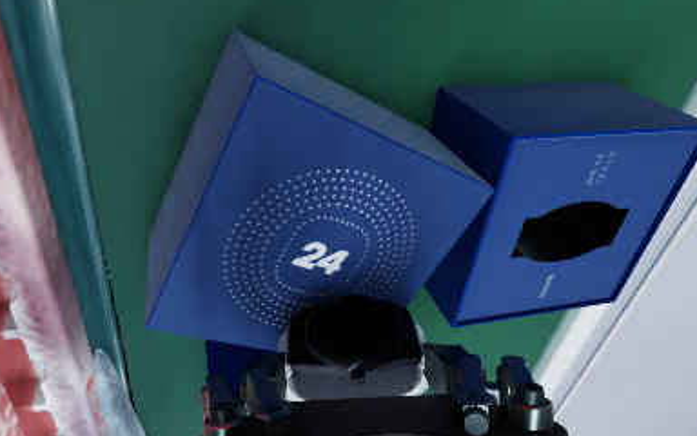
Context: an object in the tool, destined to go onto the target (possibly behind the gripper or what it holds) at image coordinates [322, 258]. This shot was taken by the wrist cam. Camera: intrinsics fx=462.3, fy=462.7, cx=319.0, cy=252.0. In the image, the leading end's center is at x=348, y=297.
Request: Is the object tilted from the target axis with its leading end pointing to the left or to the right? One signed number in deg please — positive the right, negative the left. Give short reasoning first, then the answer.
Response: Leading end at x=348, y=297
30 mm back along its center line: x=354, y=346
If it were straight, that would be at x=369, y=342
The difference has a component of 15.3 px to the left
At about 2.28 px/mm, that's 15.3 / 2.28 = 6.7 mm
Its back end leans asin(6.7 / 30) = 13° that way, so its leading end points to the right
So: +13

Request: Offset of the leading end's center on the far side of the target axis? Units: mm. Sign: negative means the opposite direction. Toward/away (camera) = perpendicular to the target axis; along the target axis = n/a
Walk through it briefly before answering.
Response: Leading end at x=348, y=297, target at x=322, y=258
Gap along the axis ≈ 7.1 mm
Pushed straight on, it lands at x=344, y=288
Its miss has a component of 36.2 px further from the camera
Scale that way ≈ 1.52 px/mm
Offset = 36.2 / 1.52 = 23.8 mm
So: +23.8
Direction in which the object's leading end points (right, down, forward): [-0.03, -0.63, 0.78]
